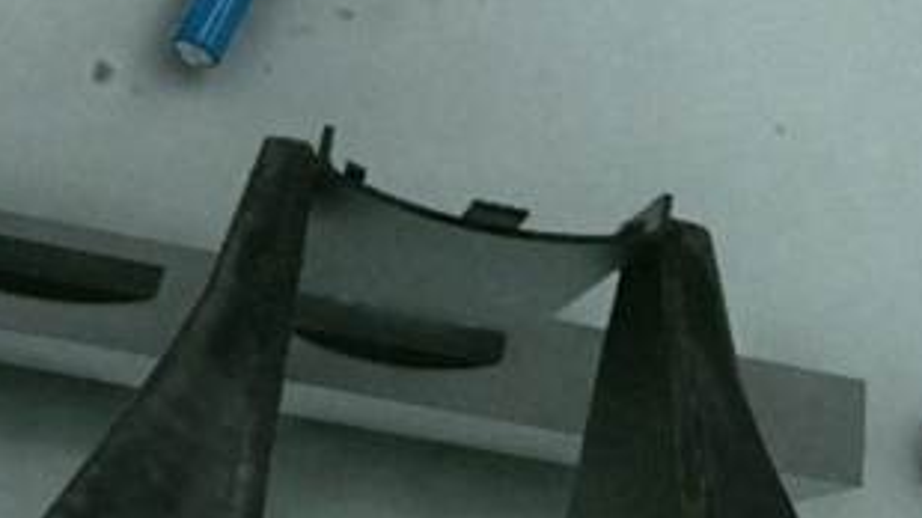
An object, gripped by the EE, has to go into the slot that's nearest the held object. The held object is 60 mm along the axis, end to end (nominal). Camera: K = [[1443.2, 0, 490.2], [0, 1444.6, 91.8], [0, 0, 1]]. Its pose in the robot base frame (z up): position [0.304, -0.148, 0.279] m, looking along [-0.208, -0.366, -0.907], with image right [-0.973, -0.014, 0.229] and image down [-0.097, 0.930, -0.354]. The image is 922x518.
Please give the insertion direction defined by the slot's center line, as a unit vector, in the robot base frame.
[0.00, 0.00, -1.00]
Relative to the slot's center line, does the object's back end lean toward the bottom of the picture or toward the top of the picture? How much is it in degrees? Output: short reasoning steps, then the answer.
Lower end at [424, 289]
50 mm back along its center line: [486, 209]
If it were straight, that would be at [508, 186]
The difference has a component of 24.1 px toward the bottom of the picture
At about 8.68 px/mm, that's 24.1 / 8.68 = 2.8 mm
Its back end leans asin(2.8 / 50) = 3° that way, so its lower end points toward the top of the picture
Final answer: down, 3 deg
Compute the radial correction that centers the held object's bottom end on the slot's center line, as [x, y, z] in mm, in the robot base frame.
[0.6, 0.8, 0.0]
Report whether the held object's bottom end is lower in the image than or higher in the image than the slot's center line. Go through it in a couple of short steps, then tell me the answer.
Lower end at [424, 289], slot at [386, 336]
Gap along the axis ≈ 29.9 mm
Pushed straight in, it lands at [389, 332]
Its miss has a component of 4.6 px toward the top of the picture
Scale that way ≈ 6.17 px/mm
Offset = 4.6 / 6.17 = 0.7 mm
Final answer: higher
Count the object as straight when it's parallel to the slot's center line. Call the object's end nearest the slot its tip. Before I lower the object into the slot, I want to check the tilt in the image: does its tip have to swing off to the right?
No
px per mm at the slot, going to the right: 6.2
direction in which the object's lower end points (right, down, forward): [-0.18, 0.30, 0.94]
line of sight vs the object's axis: 13 deg
